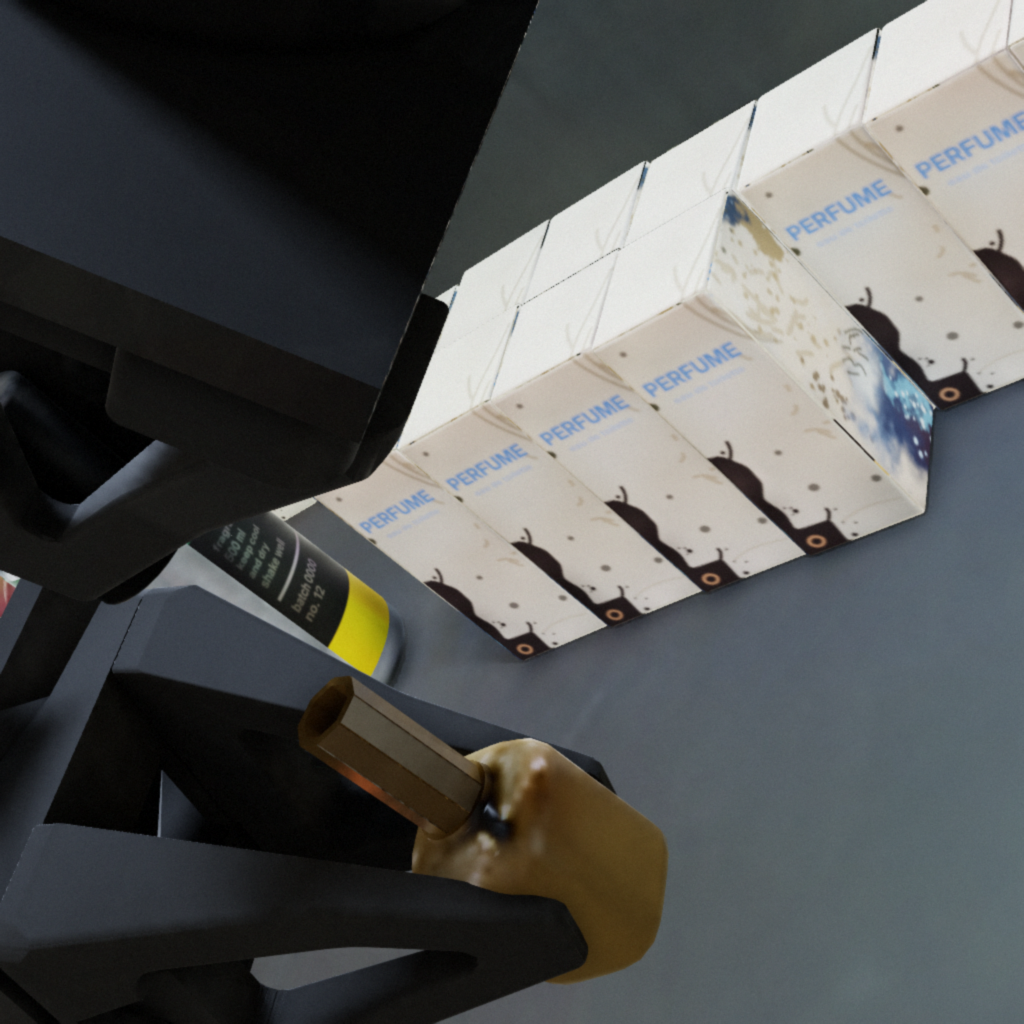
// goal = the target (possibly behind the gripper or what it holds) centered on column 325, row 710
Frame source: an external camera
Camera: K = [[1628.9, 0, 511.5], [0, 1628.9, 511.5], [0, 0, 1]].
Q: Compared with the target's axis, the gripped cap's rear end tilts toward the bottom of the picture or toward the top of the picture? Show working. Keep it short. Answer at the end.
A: Leading end at x=147, y=559
10 mm back along its center line: x=89, y=512
If it were straight, that would be at x=86, y=515
The difference has a component of 3.8 px toward the top of the picture
At about 7.89 px/mm, that's 3.8 / 7.89 = 0.5 mm
Its rear end leans asin(0.5 / 10) = 3° that way, so its leading end points toward the bottom of the picture
Final answer: Up
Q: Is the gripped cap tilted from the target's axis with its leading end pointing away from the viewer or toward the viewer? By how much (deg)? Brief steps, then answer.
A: Leading end at x=147, y=559
10 mm back along its center line: x=89, y=512
If it were straight, that would be at x=86, y=515
The difference has a component of 0.8 px toward the viewer
At about 2.1 px/mm, that's 0.8 / 2.1 = 0.4 mm
Its rear end leans asin(0.4 / 10) = 2° that way, so its leading end points away from the viewer
Final answer: Away, 2 deg
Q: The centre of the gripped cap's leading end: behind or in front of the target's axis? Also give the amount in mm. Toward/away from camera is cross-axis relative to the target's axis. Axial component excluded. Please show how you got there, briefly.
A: Leading end at x=147, y=559, target at x=325, y=710
Gap along the axis ≈ 33.3 mm
Pushed straight on, it lands at x=333, y=693
Its miss has a component of 3.8 px away from the viewer
Scale that way ≈ 3.1 px/mm
Offset = 3.8 / 3.1 = 1.2 mm
Final answer: Behind, 1.2 mm
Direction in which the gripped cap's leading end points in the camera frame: [0.64, 0.61, 0.47]
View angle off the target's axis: 64 deg
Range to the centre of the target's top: 23.0 cm
